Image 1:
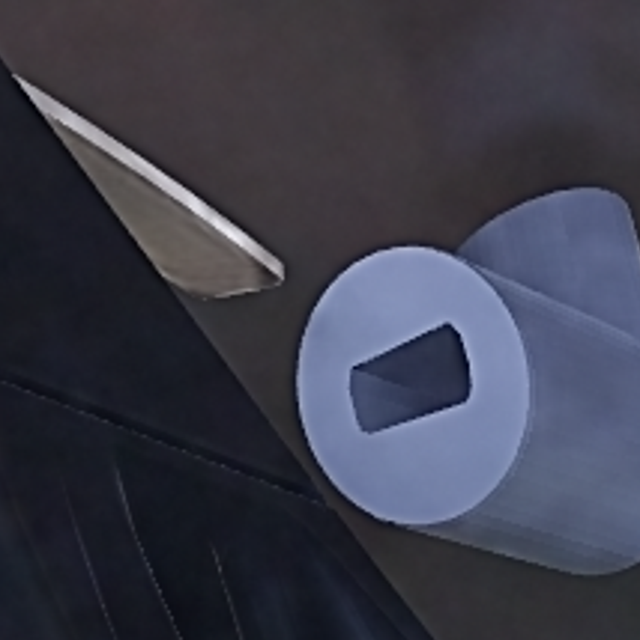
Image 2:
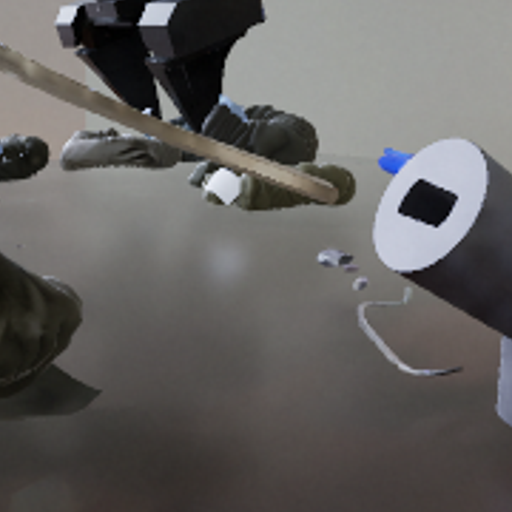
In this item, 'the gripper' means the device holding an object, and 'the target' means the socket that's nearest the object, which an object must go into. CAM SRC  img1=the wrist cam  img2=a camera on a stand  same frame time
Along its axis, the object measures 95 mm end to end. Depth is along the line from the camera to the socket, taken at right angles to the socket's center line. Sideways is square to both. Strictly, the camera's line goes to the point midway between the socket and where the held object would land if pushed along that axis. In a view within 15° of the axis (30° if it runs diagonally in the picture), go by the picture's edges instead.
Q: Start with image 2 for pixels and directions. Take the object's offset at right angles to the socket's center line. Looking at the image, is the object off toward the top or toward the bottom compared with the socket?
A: It's off toward the bottom of the image.

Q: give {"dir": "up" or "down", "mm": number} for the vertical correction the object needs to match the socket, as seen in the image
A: {"dir": "up", "mm": 4.6}

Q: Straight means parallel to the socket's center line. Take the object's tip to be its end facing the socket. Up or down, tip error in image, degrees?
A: Up 8°

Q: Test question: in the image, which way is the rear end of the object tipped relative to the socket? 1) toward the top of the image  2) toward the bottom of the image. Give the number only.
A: 2

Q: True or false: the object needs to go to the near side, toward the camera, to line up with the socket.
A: False

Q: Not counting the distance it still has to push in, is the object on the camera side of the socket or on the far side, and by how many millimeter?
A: On the camera side, 3.6 mm.
